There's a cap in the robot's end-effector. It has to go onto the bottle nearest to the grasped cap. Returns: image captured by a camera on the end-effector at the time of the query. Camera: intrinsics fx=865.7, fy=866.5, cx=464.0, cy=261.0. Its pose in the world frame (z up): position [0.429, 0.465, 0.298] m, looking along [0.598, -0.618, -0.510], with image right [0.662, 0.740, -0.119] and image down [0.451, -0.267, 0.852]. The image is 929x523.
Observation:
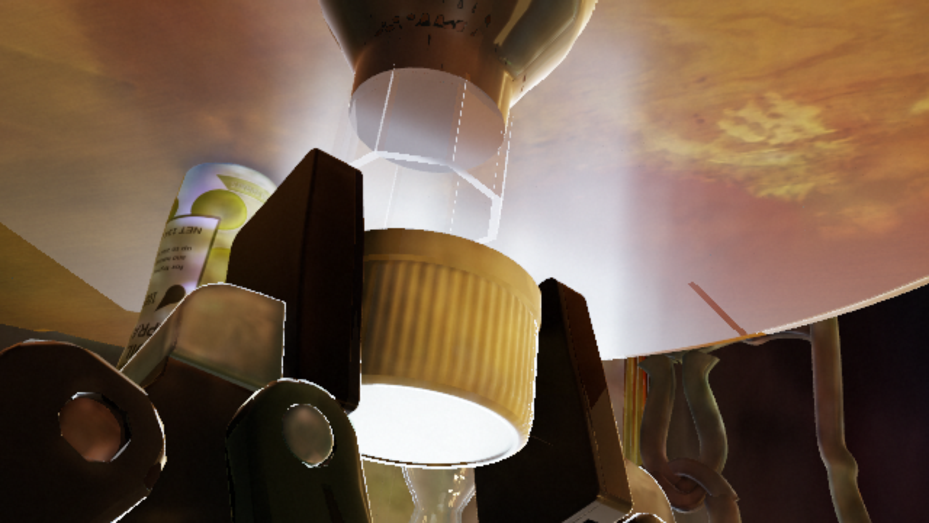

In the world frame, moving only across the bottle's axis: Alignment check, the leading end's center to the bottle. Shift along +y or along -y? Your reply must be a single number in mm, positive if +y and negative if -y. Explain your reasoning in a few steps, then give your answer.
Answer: Move right ≈ -3.4 mm, along [0.76, 0.65, 0.00]
Move farther from the camera ≈ 2.6 mm, along [0.65, -0.76, 0.00]
y: -3.4 × 0.65 + 2.6 × -0.76 = -4.2 mm
=> -4.2
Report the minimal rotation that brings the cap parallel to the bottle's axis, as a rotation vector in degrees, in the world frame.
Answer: [1, 0, 0]
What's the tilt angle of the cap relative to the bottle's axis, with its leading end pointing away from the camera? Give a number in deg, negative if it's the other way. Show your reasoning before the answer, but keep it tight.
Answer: If it were straight, the cap would be seen about 62° from end-on
It's seen about 62° from end-on
Its tail end leans 62 - 62 = 0°
=> 0
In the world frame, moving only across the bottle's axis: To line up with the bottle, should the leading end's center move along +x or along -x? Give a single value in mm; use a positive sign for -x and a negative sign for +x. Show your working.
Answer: Move right ≈ -3.4 mm, along [0.76, 0.65, 0.00]
Move farther from the camera ≈ 2.6 mm, along [0.65, -0.76, 0.00]
x: -3.4 × 0.76 + 2.6 × 0.65 = -0.9 mm
=> +0.9
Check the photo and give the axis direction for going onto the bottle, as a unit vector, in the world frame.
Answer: [0.00, 0.00, -1.00]
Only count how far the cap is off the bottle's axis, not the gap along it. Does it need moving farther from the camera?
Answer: Yes.
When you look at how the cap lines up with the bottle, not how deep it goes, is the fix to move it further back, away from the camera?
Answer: Yes
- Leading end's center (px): [421, 293]
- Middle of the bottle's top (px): [412, 208]
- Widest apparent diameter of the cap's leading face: 240 px
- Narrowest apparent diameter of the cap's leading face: 115 px
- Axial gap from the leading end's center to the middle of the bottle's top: 15.4 mm
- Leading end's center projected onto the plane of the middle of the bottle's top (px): [436, 203]
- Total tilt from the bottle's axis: 1°
